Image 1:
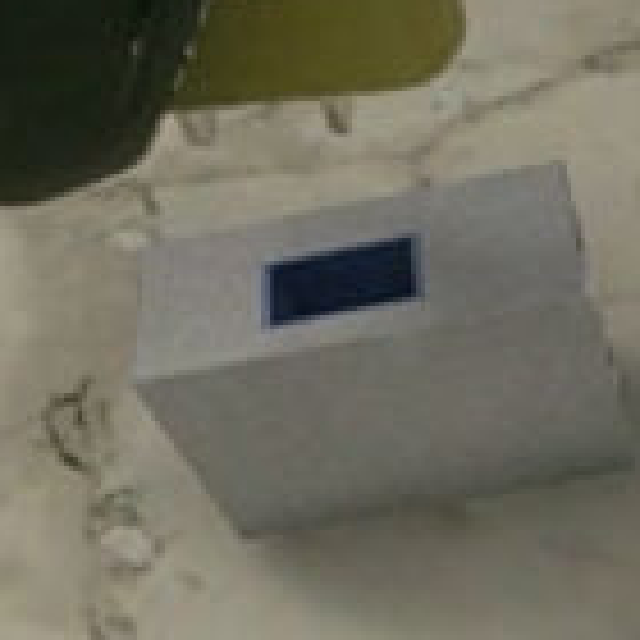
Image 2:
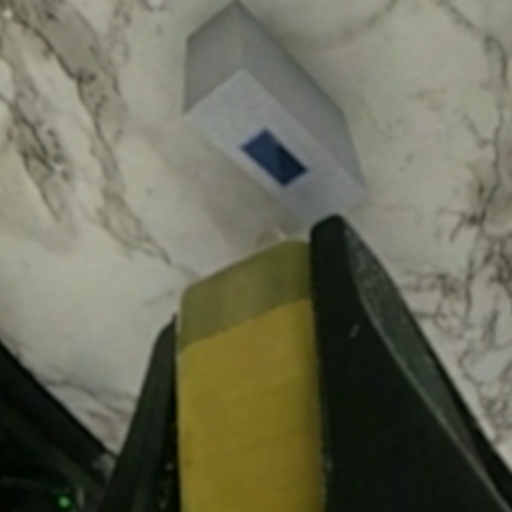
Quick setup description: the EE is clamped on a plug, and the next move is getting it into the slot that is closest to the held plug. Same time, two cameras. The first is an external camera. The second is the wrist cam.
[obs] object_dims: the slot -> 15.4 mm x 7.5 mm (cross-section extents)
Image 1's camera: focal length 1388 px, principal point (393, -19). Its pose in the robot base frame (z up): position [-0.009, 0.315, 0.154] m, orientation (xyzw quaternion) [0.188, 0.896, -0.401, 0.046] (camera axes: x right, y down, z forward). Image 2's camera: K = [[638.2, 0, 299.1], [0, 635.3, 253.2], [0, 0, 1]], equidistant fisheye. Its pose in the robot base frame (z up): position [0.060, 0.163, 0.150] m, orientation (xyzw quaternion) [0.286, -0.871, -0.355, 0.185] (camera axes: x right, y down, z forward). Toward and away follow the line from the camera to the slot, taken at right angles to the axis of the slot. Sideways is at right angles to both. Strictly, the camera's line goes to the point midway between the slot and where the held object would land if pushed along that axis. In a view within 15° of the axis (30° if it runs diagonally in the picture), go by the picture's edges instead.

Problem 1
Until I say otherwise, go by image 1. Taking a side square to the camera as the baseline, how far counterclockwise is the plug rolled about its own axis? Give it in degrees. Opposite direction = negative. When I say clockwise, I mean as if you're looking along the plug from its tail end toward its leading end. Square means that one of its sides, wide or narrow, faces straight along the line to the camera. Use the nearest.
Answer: -24
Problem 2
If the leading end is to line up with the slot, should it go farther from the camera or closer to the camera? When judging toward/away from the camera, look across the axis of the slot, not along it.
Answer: Farther
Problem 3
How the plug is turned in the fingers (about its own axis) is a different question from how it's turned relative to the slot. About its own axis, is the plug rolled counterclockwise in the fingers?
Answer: No
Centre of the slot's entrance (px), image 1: (341, 280)
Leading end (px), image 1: (277, 125)
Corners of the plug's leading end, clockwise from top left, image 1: (205, 109), (357, 94), (352, 141), (196, 156)
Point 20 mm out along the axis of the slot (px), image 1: (285, 161)
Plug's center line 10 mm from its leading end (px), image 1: (245, 50)
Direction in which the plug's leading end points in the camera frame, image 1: [0.21, 0.70, 0.69]
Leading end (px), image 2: (285, 250)
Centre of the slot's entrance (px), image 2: (274, 159)
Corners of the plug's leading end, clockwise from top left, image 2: (254, 236), (278, 224), (313, 264), (291, 274)
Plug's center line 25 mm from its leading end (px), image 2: (301, 357)
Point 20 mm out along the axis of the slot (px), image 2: (284, 220)
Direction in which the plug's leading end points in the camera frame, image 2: [-0.12, -0.74, 0.66]
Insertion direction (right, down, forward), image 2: [-0.12, -0.72, 0.68]
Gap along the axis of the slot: 27 mm
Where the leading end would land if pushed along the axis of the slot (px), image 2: (272, 165)
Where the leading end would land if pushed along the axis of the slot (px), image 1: (353, 291)
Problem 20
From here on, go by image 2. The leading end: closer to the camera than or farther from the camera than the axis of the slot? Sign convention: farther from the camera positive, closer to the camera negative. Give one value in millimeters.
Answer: 2
